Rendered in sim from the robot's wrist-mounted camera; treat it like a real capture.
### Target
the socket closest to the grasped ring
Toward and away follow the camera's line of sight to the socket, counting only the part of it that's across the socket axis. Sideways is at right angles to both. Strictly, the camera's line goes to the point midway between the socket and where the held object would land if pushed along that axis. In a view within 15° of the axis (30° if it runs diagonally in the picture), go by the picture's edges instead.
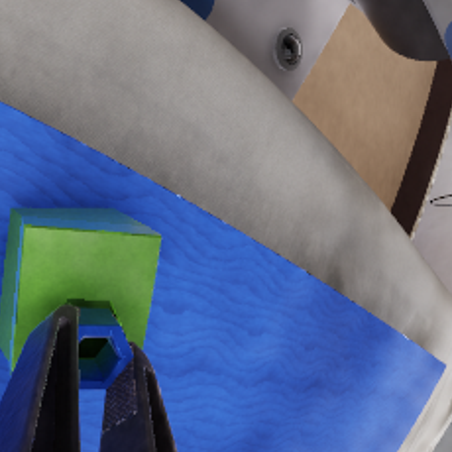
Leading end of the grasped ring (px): (84,339)
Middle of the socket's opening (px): (85,335)
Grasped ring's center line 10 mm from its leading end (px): (92,355)
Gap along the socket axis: 0.0021 m
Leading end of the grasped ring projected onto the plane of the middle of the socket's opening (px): (83,336)
